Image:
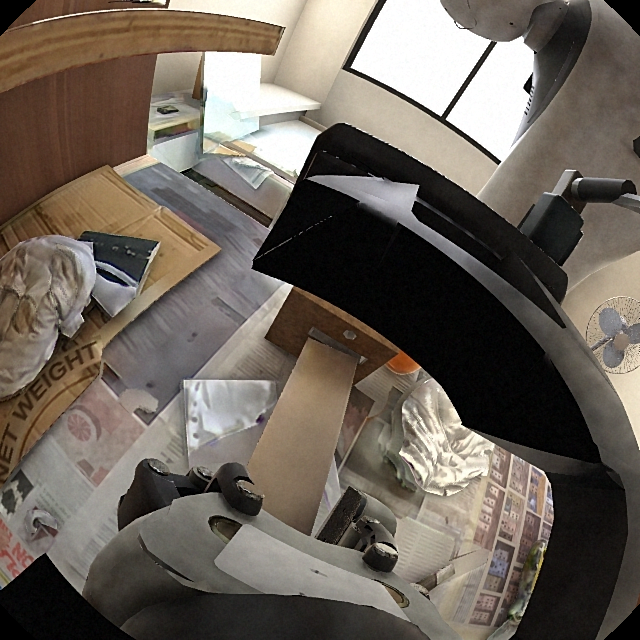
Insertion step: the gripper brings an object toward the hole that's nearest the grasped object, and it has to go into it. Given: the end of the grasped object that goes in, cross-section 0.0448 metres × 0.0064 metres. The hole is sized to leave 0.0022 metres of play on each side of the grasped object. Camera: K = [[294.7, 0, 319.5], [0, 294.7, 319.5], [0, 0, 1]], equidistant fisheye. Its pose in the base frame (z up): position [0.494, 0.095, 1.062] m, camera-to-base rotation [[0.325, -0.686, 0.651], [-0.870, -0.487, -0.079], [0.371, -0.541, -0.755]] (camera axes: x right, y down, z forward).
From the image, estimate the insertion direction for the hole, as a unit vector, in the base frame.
[1.00, 0.00, 0.00]
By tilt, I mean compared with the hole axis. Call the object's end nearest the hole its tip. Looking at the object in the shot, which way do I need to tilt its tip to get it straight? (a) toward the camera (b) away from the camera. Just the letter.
a
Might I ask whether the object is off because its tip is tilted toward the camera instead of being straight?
No
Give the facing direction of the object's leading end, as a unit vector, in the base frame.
[0.97, -0.02, -0.23]
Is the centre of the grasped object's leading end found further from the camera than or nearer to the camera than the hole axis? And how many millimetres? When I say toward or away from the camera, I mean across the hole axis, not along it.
2 mm further
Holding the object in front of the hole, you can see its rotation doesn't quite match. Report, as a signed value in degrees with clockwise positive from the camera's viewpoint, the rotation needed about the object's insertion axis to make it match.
+9 degrees
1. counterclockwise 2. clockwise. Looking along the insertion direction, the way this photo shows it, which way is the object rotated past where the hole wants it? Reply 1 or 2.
1
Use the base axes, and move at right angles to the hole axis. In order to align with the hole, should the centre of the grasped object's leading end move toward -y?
yes
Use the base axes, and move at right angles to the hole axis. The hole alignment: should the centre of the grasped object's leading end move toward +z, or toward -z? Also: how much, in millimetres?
3 mm +z
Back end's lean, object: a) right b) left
a
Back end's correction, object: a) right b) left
b
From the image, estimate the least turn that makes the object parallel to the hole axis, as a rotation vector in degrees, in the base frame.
[0, -13, 1]
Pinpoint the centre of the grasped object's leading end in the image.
(332, 350)
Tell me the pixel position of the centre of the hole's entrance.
(337, 346)
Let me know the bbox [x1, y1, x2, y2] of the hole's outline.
[309, 328, 365, 363]
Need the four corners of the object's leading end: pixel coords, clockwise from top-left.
(309, 336), (358, 359), (355, 364), (306, 341)
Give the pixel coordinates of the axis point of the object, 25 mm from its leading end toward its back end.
(325, 370)
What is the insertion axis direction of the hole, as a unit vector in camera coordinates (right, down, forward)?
[0.32, -0.69, 0.65]
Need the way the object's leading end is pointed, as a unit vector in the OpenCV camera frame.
[0.24, -0.54, 0.81]
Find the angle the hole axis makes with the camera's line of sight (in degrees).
53
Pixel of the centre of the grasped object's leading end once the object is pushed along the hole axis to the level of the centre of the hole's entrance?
(333, 346)
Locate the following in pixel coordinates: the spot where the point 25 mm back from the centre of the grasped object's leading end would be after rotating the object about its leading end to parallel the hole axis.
(322, 374)
